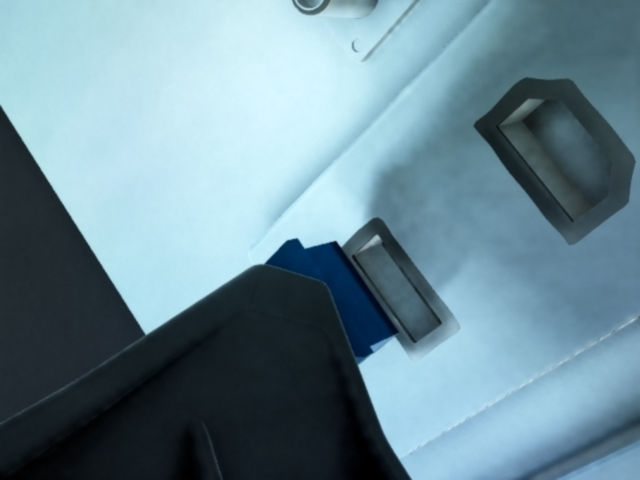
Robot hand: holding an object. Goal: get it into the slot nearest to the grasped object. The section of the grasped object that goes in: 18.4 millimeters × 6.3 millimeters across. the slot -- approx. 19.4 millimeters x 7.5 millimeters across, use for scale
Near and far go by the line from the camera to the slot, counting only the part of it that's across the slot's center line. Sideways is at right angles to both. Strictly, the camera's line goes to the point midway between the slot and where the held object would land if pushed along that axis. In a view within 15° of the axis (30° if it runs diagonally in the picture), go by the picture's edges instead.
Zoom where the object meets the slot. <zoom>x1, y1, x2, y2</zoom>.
<zoom>220, 160, 470, 410</zoom>
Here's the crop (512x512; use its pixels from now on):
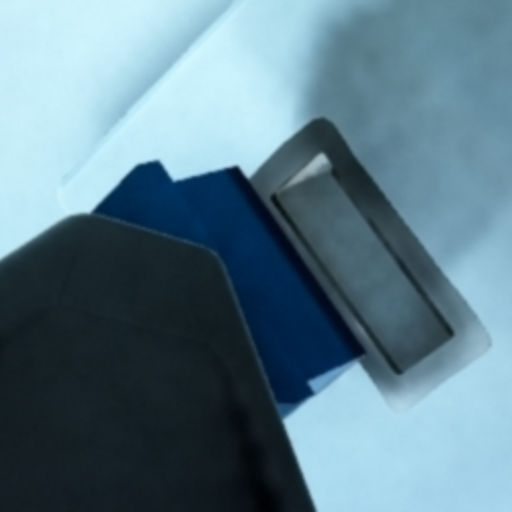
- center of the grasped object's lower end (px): (277, 278)
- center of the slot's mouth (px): (359, 263)
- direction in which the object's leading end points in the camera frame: [0.63, -0.15, 0.76]
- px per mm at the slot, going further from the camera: 9.7
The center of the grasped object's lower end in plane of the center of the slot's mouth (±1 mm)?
no
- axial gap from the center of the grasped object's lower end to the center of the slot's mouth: 11.3 mm
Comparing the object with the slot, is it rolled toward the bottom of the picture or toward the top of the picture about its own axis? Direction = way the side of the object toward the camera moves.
up
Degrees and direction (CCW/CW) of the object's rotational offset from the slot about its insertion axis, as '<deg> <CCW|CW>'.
2 CCW
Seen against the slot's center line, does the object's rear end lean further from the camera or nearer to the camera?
further
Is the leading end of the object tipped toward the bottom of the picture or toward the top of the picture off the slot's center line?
down
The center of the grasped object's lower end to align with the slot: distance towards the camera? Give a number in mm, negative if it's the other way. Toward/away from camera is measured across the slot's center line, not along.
+0.1
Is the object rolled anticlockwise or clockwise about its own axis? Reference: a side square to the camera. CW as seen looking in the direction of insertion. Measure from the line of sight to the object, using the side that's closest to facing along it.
anticlockwise
